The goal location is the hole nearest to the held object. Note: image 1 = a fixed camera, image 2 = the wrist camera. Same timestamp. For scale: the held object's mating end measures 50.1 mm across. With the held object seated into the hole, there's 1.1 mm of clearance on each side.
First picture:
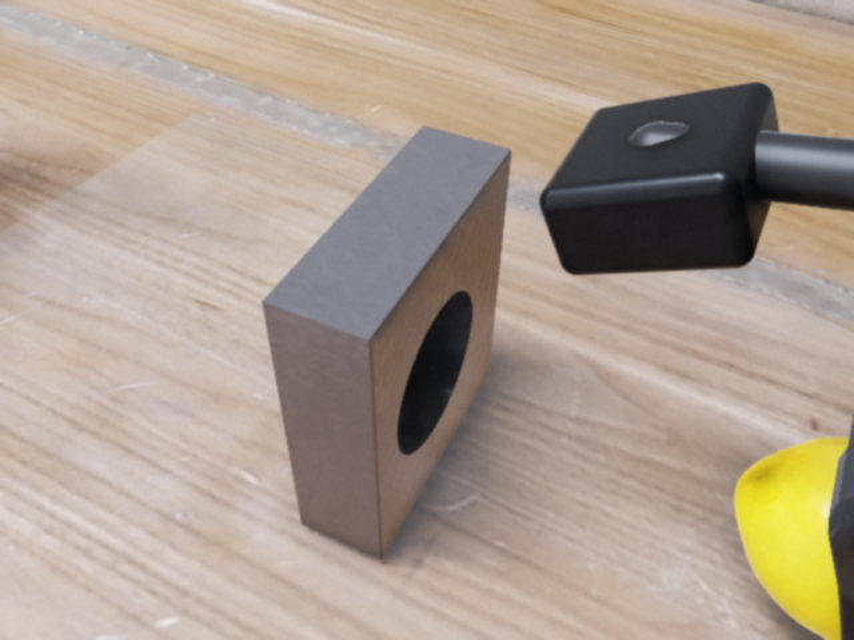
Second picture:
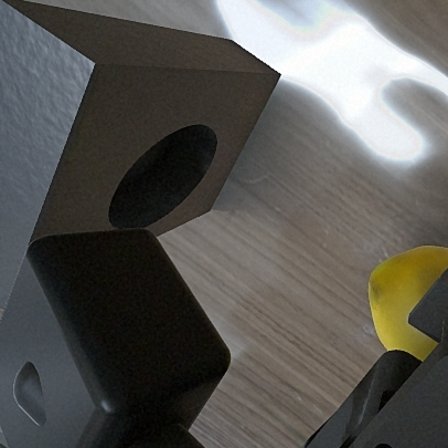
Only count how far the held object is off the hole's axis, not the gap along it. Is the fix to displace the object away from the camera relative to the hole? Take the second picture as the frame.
No
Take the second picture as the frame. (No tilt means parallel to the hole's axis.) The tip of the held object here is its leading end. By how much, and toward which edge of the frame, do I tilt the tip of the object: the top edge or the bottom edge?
5° toward the top edge
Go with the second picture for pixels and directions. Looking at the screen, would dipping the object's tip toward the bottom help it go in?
No
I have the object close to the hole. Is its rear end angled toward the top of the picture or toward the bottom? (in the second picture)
Top
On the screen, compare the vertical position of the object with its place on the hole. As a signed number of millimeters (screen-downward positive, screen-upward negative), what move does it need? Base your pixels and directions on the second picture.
+13.5 mm
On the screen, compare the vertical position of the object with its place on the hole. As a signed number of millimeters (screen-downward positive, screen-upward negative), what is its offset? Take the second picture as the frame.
-13.5 mm
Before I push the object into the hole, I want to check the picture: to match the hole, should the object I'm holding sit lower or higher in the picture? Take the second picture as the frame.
lower
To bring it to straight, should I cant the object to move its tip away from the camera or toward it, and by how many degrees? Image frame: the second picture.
Tip away from the camera, 9°
